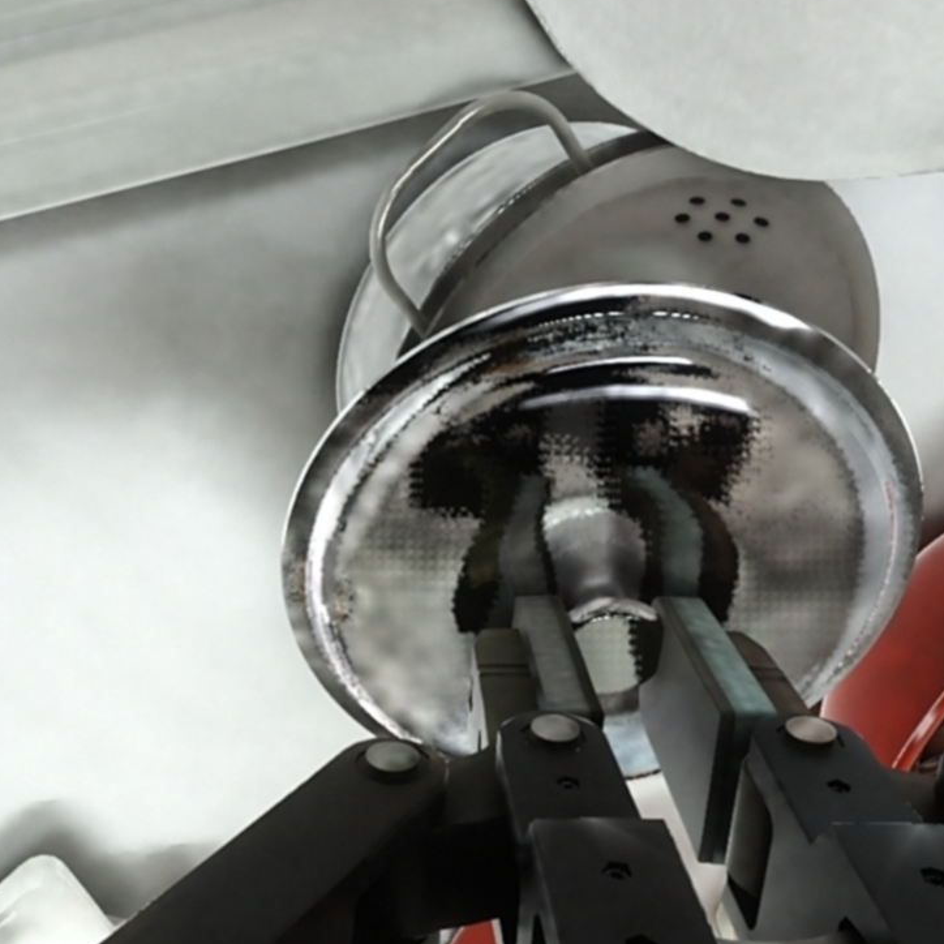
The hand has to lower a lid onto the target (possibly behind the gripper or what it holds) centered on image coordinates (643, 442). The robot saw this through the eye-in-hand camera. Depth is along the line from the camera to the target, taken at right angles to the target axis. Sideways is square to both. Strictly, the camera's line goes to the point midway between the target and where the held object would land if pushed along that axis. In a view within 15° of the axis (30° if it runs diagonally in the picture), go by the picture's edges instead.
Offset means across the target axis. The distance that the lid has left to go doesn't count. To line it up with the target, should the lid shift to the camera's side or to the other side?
the other side
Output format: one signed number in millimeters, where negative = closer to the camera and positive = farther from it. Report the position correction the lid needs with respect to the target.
13.3
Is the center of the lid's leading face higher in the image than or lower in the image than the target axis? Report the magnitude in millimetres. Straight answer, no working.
22.1 mm lower
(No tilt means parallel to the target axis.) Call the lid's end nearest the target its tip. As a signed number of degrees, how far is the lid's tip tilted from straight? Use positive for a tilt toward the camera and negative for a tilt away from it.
-13°
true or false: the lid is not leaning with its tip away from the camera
false
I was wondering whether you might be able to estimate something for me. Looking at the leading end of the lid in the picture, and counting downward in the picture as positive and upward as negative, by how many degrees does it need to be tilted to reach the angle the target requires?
+18°
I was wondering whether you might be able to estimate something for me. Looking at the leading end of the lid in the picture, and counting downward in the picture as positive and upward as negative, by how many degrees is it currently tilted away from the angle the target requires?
-18°
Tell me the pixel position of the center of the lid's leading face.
(591, 576)
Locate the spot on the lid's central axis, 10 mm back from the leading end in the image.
(601, 617)
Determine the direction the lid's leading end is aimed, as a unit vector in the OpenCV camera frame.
[0.02, -0.63, 0.78]
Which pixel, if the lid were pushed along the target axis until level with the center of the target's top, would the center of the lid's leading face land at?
(515, 502)
